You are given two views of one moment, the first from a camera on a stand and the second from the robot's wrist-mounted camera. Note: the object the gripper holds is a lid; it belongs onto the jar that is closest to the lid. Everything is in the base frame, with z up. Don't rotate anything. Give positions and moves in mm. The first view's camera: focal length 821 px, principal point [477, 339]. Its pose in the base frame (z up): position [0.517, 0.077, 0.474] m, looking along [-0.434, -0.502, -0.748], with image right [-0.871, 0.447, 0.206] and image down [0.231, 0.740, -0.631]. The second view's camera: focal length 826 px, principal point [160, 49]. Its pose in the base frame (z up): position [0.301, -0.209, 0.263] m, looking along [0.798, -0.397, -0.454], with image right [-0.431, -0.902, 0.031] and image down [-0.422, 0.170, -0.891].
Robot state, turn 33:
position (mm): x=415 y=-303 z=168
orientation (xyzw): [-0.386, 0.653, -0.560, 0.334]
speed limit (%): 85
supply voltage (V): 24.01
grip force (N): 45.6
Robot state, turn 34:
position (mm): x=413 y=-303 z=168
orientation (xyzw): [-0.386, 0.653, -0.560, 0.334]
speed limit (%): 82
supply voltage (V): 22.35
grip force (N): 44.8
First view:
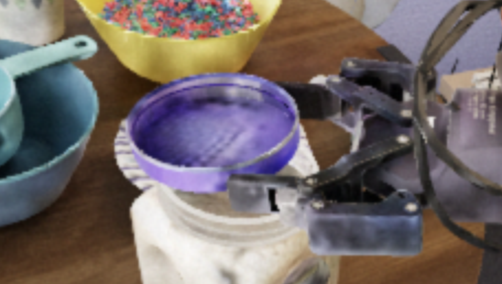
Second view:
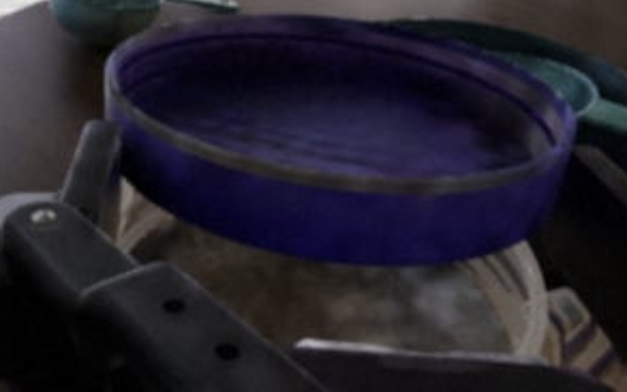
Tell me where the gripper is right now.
x=413 y=-303 z=168
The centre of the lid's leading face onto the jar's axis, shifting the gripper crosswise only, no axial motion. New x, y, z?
x=403 y=-296 z=168
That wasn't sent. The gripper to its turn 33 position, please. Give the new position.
x=415 y=-303 z=168
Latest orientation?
[-0.386, 0.653, -0.560, 0.334]
